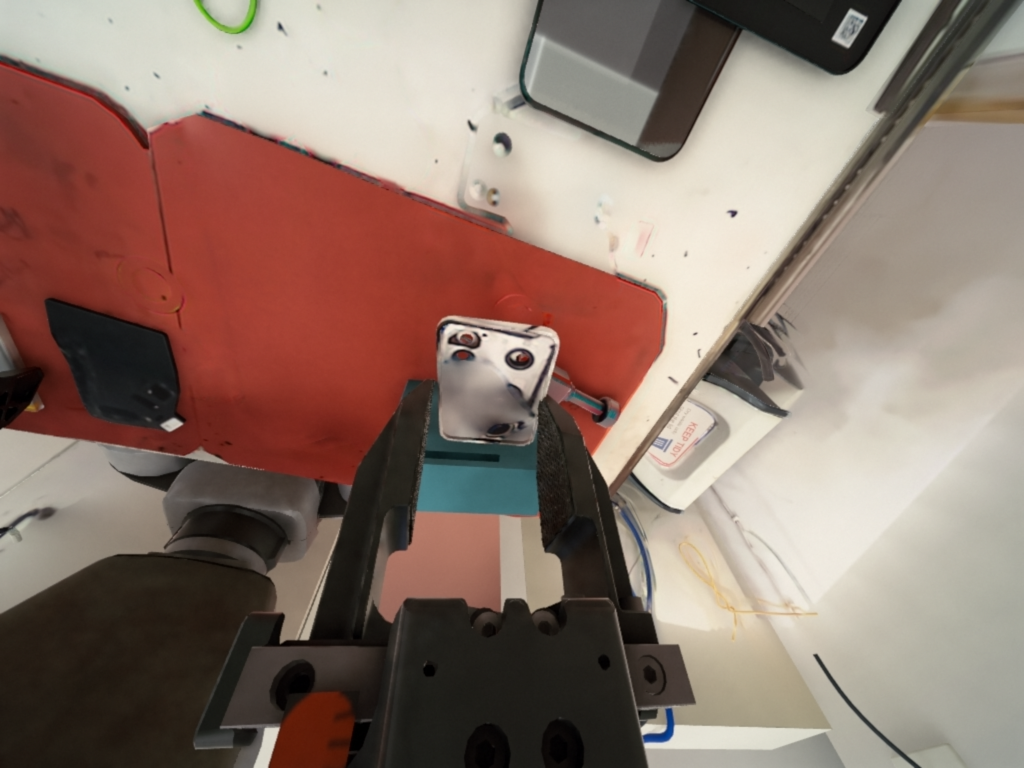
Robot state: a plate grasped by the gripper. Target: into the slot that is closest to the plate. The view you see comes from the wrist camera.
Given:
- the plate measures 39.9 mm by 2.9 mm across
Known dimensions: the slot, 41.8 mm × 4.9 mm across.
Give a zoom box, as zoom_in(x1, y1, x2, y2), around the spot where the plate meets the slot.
zoom_in(340, 280, 600, 540)
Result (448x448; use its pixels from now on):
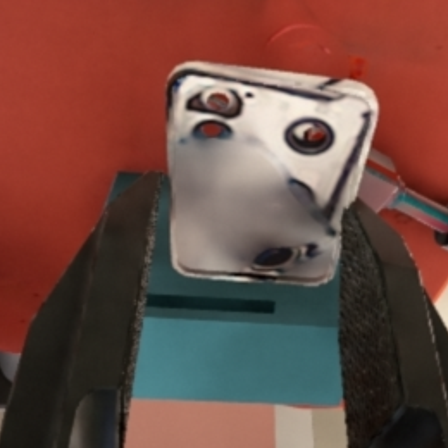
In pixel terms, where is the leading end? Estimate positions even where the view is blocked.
(252, 277)
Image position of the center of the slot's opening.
(198, 303)
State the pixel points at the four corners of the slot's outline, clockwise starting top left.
(120, 291), (275, 300), (276, 314), (117, 305)
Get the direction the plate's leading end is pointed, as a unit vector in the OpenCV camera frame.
[-0.13, 0.69, 0.71]
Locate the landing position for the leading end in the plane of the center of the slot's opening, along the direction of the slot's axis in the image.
(248, 316)
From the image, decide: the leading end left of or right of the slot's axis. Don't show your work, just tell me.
Right
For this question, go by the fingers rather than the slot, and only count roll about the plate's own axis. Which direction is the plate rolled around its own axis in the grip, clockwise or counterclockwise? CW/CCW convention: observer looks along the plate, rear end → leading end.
Clockwise
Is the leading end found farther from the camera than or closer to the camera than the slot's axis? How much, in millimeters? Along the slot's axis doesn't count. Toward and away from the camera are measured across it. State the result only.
Closer, 3.9 mm
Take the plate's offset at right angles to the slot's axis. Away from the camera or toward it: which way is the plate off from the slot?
toward
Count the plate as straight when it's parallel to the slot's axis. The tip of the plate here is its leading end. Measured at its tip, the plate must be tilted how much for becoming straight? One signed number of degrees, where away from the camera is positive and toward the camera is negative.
-12°
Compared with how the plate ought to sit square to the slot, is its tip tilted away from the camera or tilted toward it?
Away from the camera
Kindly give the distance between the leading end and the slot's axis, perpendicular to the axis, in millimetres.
13.9 mm
